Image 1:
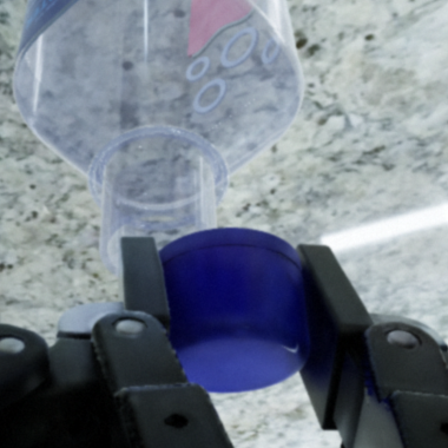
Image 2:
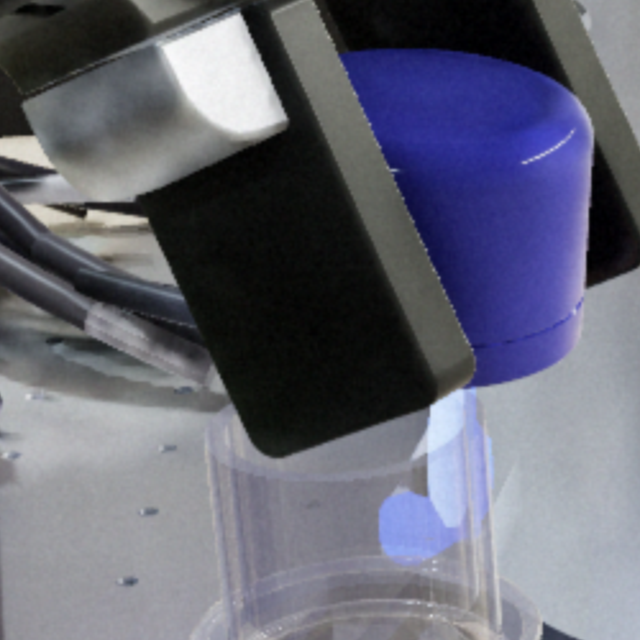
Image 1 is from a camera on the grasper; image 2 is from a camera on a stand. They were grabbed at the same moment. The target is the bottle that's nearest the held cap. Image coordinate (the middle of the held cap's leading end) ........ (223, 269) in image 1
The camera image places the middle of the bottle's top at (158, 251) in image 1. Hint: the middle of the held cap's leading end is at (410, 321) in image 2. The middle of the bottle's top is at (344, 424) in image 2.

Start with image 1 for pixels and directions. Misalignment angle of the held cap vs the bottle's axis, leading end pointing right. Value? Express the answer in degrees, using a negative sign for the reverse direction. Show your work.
Leading end at (223, 269)
20 mm back along its center line: (230, 357)
If it were straight, that would be at (229, 350)
The difference has a component of 1.1 px right
At about 5.25 px/mm, that's 1.1 / 5.25 = 0.2 mm
Its tail end leans asin(0.2 / 20) = 1° that way, so its leading end points left
=> -1
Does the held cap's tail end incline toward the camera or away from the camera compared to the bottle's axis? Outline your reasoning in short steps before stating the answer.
If it were straight, the held cap would be seen about 51° from end-on
It's seen about 59° from end-on
Its tail end leans 59 - 51 = 8° away from the camera, so its leading end points toward the camera
=> away
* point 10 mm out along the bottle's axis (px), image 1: (158, 288)
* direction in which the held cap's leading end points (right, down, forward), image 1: [0.00, -0.84, 0.55]
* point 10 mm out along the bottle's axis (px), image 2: (334, 319)
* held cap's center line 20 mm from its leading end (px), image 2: (422, 116)
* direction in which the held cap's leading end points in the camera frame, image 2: [-0.03, 0.91, 0.42]
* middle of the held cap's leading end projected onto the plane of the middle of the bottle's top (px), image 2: (414, 369)
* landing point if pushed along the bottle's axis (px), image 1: (222, 251)
